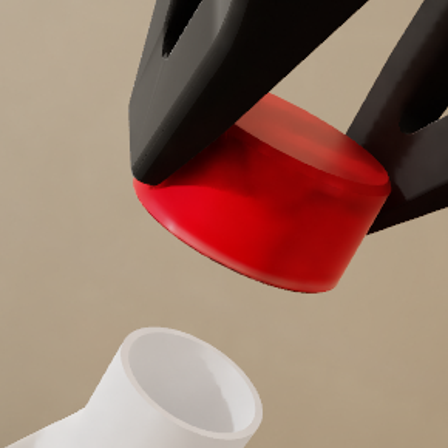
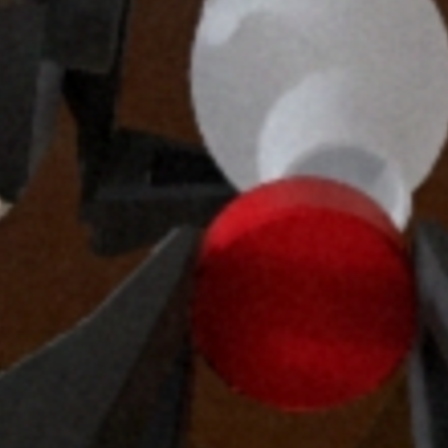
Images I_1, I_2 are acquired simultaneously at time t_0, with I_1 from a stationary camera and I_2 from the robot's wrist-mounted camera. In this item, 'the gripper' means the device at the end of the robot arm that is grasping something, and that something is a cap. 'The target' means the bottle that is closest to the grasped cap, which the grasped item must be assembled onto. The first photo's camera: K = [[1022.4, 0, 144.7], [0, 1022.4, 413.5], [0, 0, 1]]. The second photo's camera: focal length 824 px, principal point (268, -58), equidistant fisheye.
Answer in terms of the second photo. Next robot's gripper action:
Swing the cap's back end 6 degrees farther from the camera, pivoting on its leading end. Shift the cap 7 mm right. Then push it straight on.
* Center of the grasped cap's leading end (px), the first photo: (236, 229)
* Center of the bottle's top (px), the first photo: (193, 380)
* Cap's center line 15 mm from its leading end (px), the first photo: (289, 129)
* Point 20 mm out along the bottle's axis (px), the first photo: (257, 279)
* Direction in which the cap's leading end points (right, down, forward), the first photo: [-0.41, 0.77, 0.49]
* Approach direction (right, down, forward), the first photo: [-0.43, 0.70, 0.57]
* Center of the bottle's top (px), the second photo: (343, 204)
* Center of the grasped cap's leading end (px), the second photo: (303, 274)
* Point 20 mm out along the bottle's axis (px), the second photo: (350, 253)
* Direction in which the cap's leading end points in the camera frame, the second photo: [0.02, 0.03, 1.00]
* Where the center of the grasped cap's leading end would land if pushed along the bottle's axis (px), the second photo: (301, 206)
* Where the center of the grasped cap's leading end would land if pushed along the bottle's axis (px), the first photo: (151, 370)

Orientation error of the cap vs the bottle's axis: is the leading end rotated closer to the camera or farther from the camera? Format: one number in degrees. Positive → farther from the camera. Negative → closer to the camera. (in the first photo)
-5
